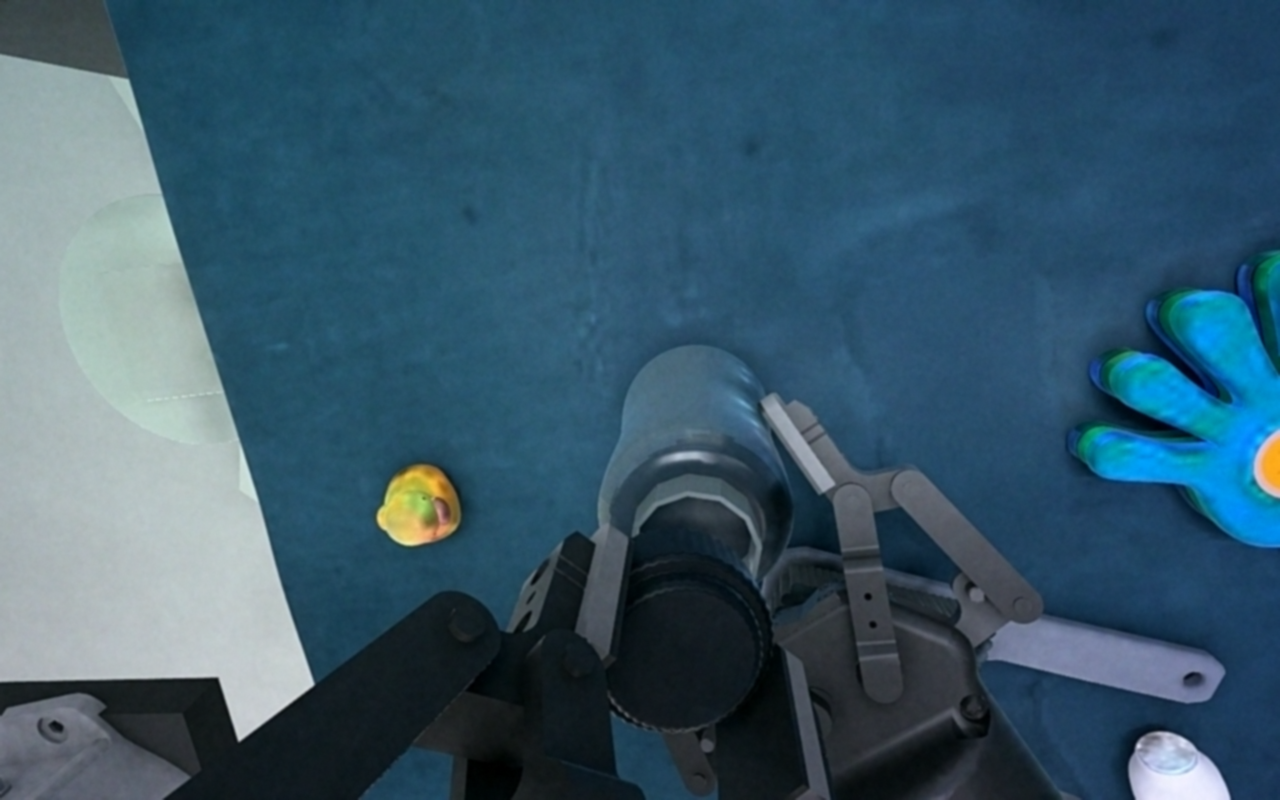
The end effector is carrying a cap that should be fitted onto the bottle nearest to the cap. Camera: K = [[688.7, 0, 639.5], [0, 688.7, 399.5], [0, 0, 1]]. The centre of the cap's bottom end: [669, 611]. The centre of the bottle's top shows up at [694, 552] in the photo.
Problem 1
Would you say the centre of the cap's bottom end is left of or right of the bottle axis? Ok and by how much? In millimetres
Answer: left, 5 mm
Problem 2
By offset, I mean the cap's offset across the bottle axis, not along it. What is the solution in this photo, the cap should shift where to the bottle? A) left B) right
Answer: B
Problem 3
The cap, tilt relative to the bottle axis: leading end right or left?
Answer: left
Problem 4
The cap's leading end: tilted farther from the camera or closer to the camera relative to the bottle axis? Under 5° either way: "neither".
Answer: farther
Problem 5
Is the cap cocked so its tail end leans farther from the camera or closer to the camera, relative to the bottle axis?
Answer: closer
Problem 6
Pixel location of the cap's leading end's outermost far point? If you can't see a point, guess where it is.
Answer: [666, 693]
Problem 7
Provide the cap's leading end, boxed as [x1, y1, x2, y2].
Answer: [578, 526, 757, 692]
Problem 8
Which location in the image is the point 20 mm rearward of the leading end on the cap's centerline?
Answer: [680, 659]
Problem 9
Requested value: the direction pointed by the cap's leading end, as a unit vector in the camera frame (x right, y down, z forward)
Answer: [-0.08, -0.18, 0.98]
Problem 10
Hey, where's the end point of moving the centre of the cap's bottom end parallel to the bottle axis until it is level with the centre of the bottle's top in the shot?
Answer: [673, 549]
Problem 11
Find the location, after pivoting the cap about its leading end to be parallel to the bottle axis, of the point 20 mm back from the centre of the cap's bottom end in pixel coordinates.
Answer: [664, 668]
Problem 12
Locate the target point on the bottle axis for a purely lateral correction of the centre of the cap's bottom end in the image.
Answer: [692, 614]
